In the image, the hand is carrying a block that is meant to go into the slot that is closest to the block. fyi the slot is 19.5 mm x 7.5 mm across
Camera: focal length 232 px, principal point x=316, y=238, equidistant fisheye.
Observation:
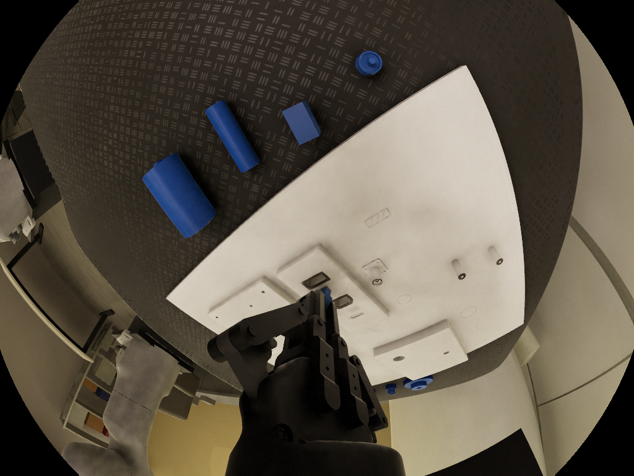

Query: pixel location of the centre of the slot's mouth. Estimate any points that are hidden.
x=315, y=281
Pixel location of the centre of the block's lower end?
x=320, y=292
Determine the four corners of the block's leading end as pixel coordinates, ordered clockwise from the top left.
x=310, y=294, x=326, y=285, x=331, y=290, x=314, y=298
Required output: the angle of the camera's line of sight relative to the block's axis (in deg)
42
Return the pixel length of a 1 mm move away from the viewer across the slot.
0.8
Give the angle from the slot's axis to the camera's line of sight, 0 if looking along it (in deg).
47
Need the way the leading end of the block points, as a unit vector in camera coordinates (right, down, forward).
[0.14, -0.46, 0.88]
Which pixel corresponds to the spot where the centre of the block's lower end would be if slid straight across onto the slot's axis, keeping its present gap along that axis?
x=315, y=284
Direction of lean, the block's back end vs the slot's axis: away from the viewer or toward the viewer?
toward
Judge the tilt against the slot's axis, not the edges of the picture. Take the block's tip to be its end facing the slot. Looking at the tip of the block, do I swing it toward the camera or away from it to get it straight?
Toward
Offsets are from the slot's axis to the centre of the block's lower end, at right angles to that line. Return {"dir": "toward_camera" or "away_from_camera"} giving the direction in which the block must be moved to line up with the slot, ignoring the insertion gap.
{"dir": "toward_camera"}
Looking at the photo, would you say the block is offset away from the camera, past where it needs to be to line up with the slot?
Yes
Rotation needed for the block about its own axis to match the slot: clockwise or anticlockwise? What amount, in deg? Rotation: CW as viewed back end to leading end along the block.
0°
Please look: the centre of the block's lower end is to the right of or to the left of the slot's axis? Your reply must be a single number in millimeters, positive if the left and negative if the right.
-5
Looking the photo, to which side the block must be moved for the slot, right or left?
Left
